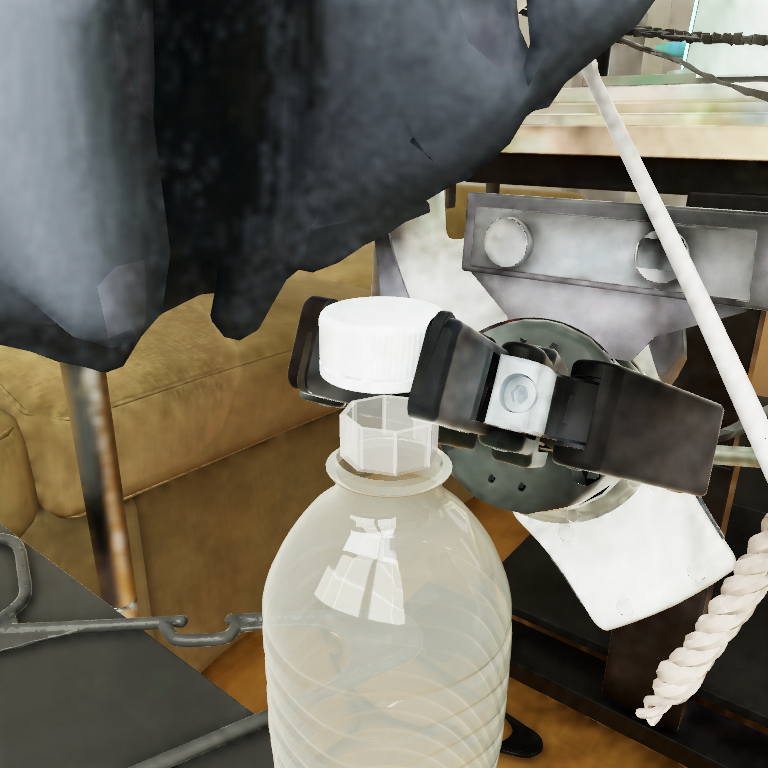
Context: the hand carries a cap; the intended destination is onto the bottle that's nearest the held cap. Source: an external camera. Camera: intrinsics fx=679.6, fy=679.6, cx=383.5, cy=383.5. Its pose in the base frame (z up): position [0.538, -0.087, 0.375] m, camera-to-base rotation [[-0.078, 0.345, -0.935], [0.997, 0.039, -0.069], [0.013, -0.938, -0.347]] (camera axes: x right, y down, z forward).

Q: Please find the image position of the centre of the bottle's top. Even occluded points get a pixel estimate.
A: [389, 412]

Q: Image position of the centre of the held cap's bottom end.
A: [383, 370]

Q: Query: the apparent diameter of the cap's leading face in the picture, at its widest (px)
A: 127

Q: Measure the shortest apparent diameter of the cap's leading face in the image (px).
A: 44

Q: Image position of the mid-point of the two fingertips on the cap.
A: [365, 352]

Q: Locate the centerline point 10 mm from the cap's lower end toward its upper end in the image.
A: [383, 328]

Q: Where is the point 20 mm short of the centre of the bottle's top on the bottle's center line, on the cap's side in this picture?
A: [391, 329]

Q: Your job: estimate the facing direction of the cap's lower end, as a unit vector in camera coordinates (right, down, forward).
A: [-0.01, 0.93, 0.36]

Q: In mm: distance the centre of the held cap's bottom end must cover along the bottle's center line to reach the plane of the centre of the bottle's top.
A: 10.8 mm

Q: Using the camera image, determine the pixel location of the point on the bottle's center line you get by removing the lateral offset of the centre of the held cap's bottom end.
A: [390, 369]

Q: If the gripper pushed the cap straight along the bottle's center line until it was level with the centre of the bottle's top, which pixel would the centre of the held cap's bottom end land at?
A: [382, 414]

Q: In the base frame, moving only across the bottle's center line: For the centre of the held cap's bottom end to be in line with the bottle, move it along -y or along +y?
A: +y

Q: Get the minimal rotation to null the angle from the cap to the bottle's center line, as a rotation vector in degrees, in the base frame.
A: [0, -1, 0]

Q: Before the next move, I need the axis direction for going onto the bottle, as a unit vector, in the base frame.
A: [0.00, 0.00, -1.00]

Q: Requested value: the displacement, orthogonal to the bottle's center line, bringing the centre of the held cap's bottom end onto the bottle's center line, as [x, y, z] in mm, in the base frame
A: [-1.4, 1.5, 0.0]

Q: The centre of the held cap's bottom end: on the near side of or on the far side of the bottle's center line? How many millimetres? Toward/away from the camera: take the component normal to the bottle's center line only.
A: 1.2 mm to the near side

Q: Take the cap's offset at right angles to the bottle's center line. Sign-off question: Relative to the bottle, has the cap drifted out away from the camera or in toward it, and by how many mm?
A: In toward the camera, 1.2 mm

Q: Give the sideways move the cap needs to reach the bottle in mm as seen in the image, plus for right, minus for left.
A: +1.6 mm
